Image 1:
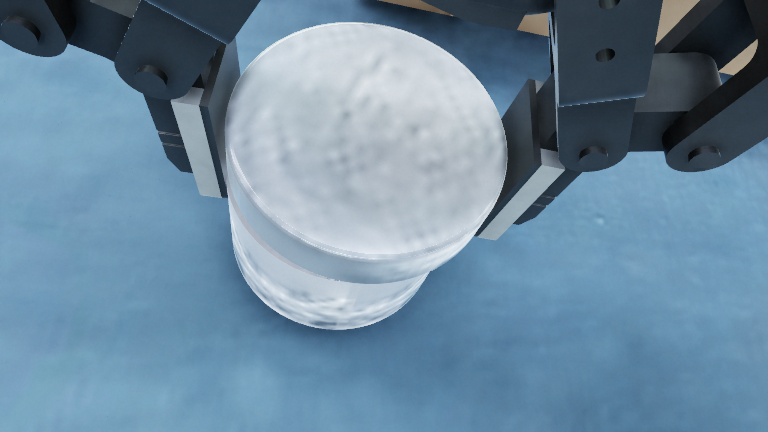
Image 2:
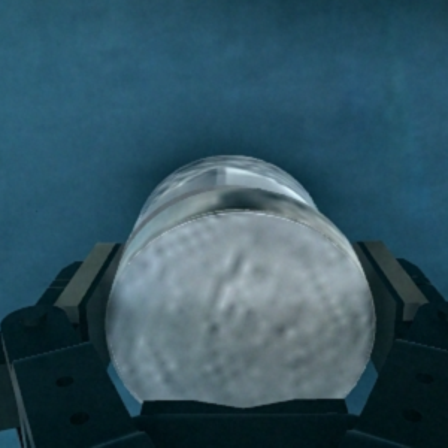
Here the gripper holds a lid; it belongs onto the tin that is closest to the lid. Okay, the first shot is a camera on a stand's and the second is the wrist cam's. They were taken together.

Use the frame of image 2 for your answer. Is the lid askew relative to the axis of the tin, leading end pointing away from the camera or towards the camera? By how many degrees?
Towards, 3°
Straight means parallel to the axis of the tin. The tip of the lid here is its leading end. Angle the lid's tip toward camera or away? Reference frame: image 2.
away
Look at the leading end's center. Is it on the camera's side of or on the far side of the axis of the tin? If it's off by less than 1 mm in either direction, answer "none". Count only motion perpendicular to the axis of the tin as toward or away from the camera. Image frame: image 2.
none
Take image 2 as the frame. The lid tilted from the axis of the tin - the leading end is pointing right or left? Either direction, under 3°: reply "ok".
ok
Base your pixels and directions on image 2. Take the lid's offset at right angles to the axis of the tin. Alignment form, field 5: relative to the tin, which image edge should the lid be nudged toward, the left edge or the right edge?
Left edge
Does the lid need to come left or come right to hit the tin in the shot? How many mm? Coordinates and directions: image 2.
Left, 2.3 mm
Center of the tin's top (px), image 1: (351, 169)
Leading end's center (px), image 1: (364, 157)
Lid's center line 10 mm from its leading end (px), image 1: (371, 133)
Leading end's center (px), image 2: (239, 307)
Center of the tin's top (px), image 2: (230, 296)
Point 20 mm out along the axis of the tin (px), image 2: (230, 336)
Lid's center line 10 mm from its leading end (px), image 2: (240, 330)
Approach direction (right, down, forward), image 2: [-0.01, -0.30, 0.96]
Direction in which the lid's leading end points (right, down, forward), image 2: [0.00, -0.35, 0.94]
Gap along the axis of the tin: 5.8 mm
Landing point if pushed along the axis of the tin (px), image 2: (239, 297)
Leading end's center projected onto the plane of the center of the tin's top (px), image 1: (360, 171)
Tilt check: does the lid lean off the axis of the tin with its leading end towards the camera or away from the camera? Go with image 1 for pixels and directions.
Away
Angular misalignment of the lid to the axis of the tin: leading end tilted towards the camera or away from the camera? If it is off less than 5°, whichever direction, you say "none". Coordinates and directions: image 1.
none
